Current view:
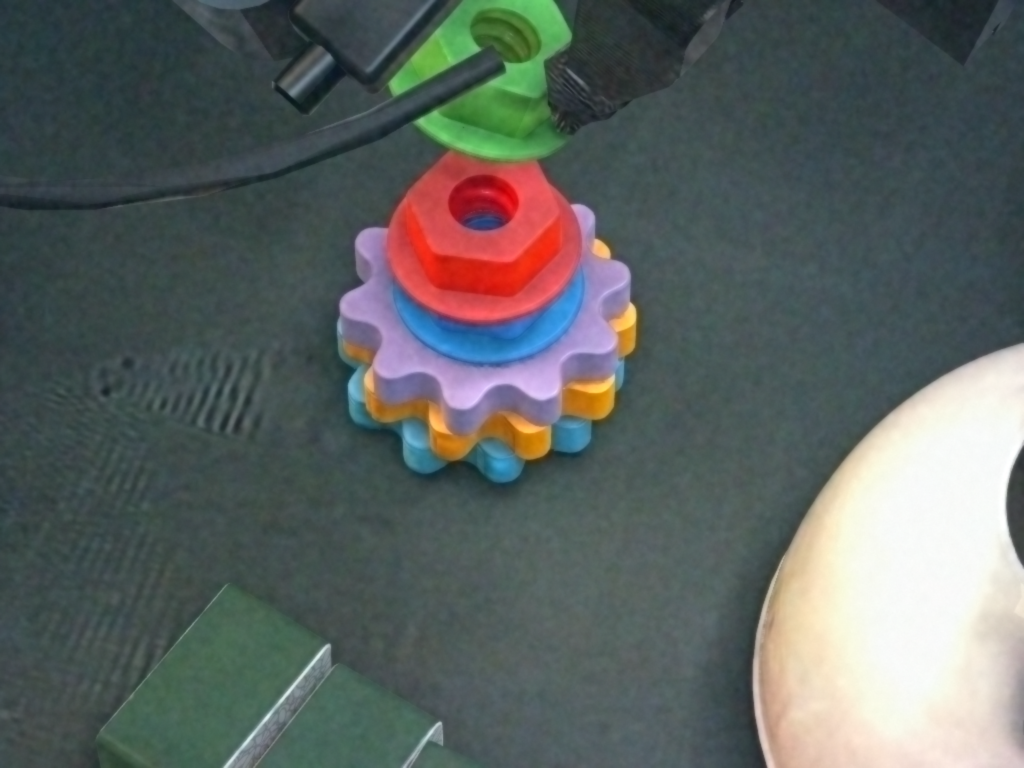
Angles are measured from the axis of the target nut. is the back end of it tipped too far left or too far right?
right
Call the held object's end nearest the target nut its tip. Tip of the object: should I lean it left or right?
Right.
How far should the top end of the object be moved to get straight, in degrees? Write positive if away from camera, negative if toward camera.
-4°
